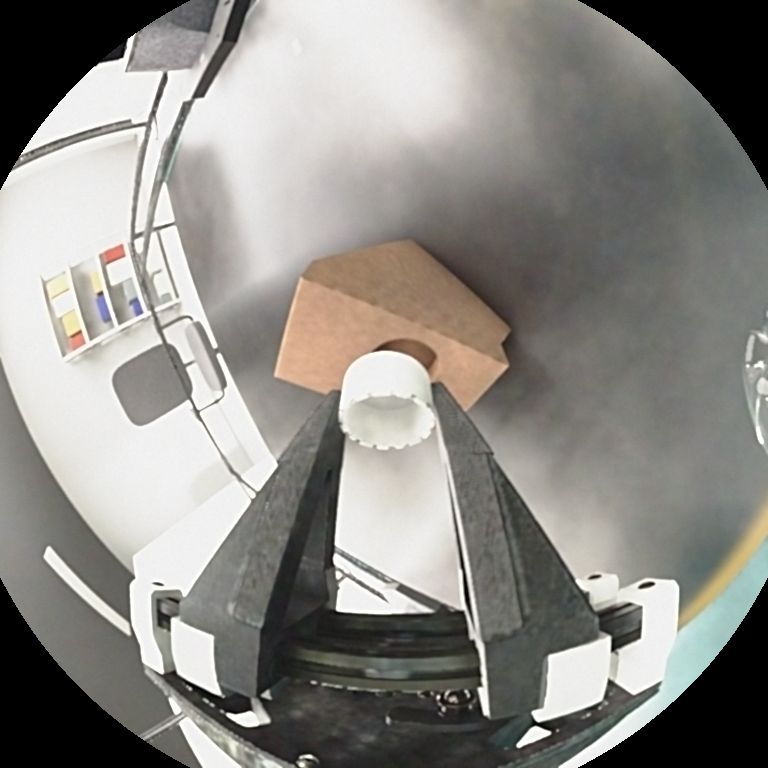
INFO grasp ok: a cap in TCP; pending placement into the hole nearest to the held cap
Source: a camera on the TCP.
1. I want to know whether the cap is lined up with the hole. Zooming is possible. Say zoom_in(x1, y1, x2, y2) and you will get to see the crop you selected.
zoom_in(310, 250, 520, 460)
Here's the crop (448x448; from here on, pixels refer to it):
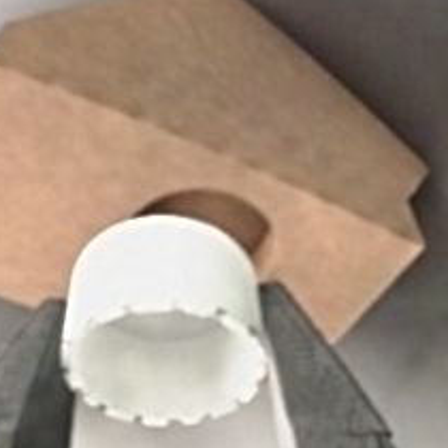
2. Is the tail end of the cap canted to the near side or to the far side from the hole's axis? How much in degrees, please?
3° to the far side
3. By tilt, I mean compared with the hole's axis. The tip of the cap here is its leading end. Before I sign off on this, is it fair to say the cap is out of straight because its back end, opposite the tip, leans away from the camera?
Yes
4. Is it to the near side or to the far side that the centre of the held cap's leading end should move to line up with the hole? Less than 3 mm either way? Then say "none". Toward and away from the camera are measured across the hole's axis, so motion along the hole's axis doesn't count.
far side
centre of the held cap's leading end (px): (165, 281)
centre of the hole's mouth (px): (199, 252)
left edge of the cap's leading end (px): (77, 280)
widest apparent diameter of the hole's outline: 155 px
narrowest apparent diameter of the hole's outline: 118 px
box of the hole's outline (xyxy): [121, 188, 277, 306]
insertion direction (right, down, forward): [0.05, -0.69, 0.72]
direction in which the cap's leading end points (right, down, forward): [0.02, -0.73, 0.69]
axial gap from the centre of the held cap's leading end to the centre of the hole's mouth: 19 mm
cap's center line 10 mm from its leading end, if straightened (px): (162, 326)
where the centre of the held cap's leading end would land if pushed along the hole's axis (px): (170, 211)
